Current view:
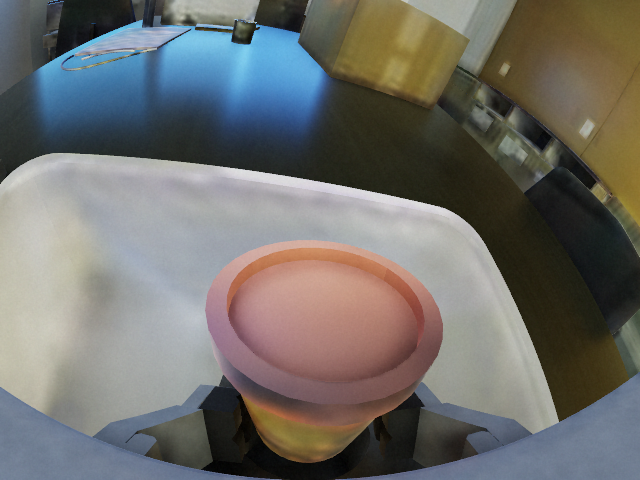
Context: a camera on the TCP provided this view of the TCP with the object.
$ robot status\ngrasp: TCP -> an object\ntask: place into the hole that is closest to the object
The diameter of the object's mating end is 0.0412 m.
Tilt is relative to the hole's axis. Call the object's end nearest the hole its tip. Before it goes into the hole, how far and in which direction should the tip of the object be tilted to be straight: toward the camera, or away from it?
18.3° toward the camera
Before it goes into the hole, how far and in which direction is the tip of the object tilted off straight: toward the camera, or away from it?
18.3° away from the camera
